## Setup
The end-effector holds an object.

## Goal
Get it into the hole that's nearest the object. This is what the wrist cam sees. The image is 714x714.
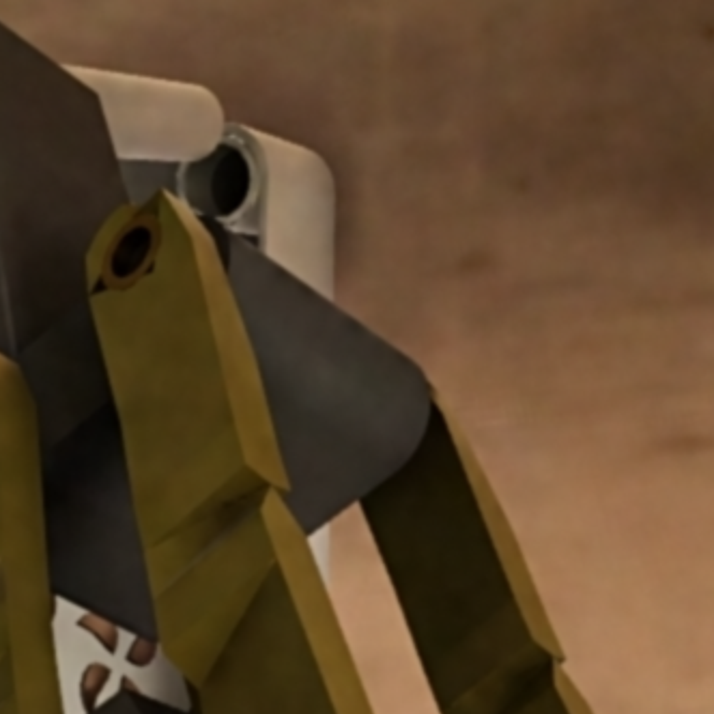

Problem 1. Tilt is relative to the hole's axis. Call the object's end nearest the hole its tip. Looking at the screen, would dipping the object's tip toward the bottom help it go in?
Yes
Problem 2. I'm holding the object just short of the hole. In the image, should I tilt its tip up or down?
Down
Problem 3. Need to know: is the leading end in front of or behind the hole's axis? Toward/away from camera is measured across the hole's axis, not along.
In front
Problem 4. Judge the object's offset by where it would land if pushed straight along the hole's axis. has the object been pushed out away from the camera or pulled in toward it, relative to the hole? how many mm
pulled in toward the camera, 1.2 mm
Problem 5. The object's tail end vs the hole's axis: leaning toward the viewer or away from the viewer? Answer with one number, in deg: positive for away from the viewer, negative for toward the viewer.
-5
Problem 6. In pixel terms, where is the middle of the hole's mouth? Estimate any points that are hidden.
(216, 180)
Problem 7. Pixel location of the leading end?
(190, 123)
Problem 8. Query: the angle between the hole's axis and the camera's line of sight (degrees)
30
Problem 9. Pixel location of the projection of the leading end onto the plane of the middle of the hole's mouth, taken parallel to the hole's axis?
(232, 133)
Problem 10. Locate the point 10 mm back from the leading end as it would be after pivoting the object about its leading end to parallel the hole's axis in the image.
(157, 114)
